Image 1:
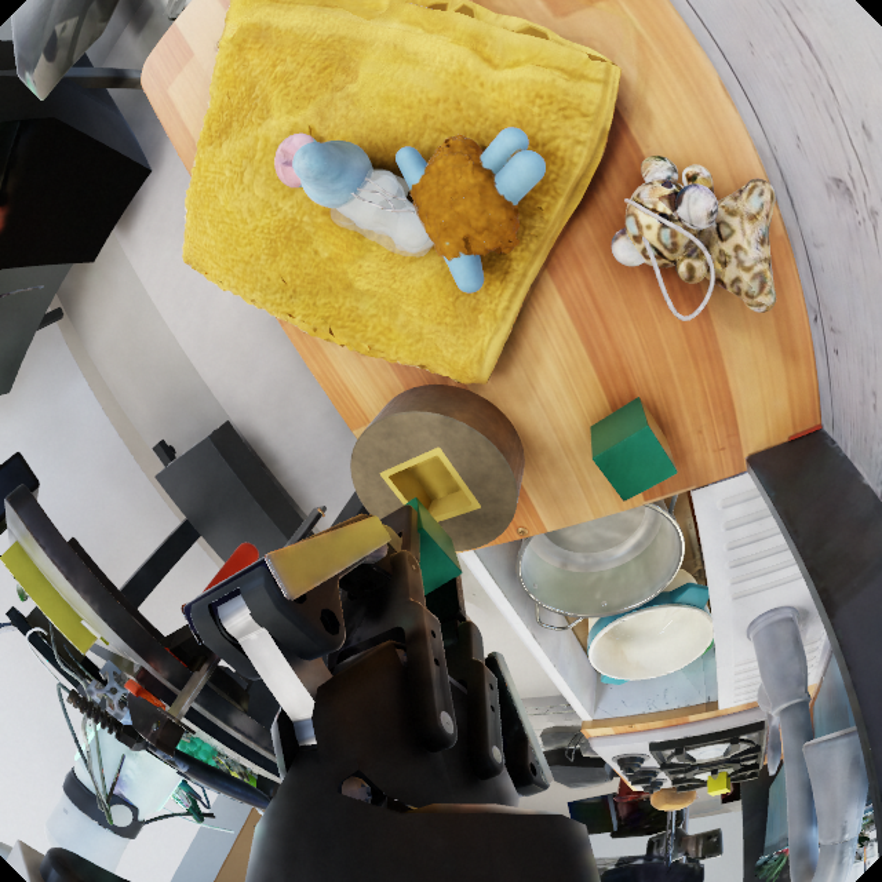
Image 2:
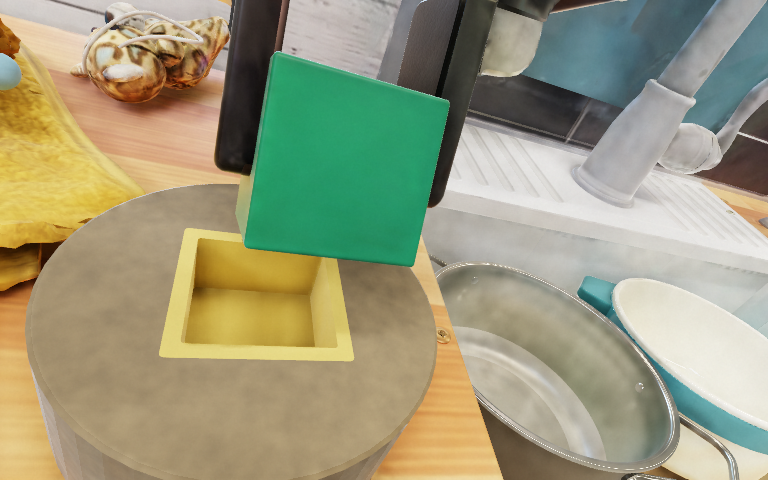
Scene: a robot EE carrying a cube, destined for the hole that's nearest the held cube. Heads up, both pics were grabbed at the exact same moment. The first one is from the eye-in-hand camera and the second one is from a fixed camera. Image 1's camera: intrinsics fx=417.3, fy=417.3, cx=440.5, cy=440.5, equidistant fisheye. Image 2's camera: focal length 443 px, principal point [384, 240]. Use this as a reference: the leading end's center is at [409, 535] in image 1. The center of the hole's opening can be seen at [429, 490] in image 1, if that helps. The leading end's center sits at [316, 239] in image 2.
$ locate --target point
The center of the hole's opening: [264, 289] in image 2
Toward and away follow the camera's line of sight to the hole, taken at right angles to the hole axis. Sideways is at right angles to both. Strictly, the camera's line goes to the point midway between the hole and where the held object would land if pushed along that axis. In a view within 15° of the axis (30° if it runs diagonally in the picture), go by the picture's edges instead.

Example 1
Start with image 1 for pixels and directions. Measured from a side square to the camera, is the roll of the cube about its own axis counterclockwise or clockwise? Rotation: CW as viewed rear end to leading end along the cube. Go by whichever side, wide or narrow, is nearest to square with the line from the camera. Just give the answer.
Counterclockwise
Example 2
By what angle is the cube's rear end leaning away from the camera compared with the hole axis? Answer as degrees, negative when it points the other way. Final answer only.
-23
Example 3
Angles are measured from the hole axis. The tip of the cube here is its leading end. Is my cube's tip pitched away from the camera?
Yes.
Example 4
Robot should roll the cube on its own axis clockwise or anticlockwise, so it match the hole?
clockwise
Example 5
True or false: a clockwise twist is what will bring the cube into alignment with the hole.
True
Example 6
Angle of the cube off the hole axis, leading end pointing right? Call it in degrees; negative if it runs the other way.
-16
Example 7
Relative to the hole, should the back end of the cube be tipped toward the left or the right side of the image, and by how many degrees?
Toward the left side, 16 degrees
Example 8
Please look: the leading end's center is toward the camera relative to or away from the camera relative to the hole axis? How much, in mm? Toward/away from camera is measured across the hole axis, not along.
Away, 10 mm
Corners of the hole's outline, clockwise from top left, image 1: [387, 476], [437, 454], [472, 504], [422, 521]
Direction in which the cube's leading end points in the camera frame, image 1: [-0.14, -0.30, 0.94]
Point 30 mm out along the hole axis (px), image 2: [288, 182]
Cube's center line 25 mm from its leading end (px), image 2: [340, 108]
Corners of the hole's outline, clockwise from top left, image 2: [198, 237], [323, 251], [338, 348], [180, 343]
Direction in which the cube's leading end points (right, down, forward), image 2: [-0.20, 0.97, 0.16]
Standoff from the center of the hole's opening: 23 mm
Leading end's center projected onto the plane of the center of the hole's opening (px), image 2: [293, 318]
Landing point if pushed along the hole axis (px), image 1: [424, 504]
